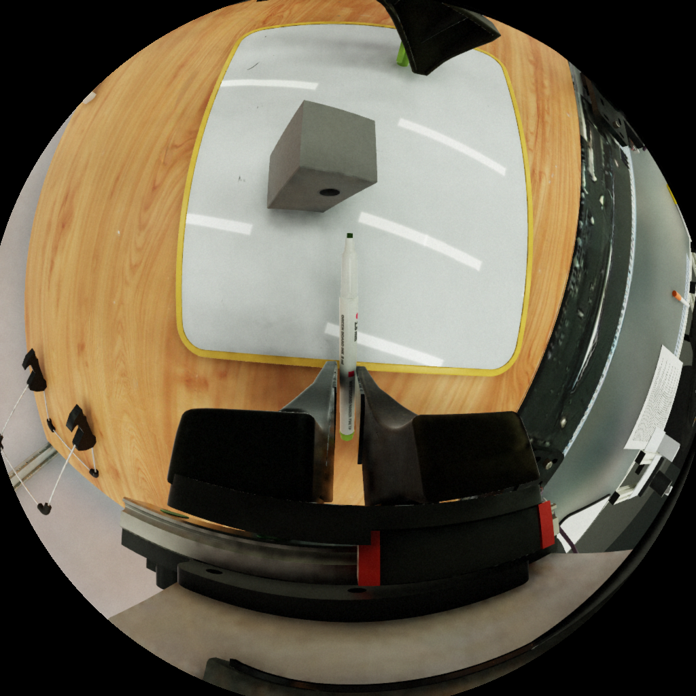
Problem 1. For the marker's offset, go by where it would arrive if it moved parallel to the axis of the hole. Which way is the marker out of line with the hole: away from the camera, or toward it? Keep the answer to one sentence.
It is out of line toward the camera.
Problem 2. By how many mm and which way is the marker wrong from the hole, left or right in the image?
10.1 mm right
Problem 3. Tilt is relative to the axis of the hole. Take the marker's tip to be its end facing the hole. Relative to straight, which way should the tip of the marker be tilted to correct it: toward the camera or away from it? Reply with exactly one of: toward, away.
away
